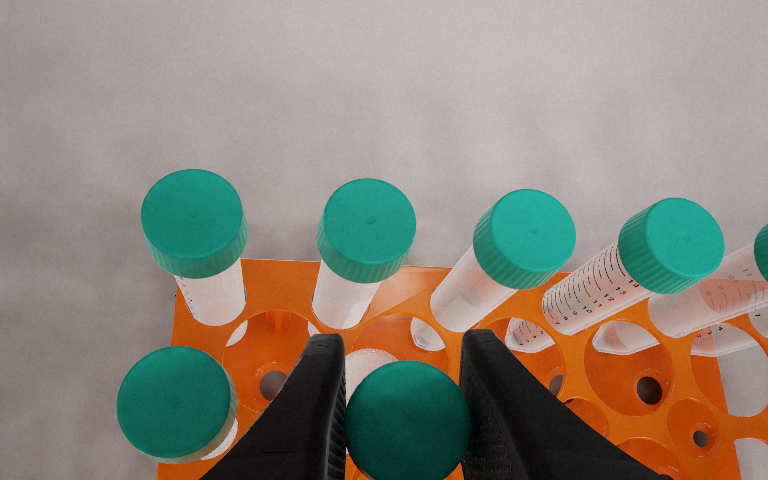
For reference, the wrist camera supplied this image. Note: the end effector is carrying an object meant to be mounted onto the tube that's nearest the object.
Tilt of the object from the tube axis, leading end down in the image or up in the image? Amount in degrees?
up, 3°
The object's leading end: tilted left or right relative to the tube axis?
right
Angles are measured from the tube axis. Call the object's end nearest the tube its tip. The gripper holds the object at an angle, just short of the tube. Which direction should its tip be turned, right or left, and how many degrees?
Left, 8 degrees
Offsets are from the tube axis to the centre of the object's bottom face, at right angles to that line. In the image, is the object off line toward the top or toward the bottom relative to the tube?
Toward the bottom
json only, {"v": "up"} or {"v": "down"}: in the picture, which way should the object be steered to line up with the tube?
{"v": "up"}
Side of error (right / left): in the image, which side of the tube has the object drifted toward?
Right
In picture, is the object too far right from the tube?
Yes
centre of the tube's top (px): (370, 391)
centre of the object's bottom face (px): (405, 426)
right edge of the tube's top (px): (413, 392)
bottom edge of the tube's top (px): (370, 436)
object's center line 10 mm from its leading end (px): (408, 423)
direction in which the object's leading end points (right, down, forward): [-0.02, 0.32, 0.95]
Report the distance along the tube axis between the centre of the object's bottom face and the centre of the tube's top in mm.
Can't tell exactly from nearly end-on: about 1 to 15 mm. A look from the side would help.
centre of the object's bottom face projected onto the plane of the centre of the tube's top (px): (394, 430)
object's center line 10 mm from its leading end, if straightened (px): (417, 420)
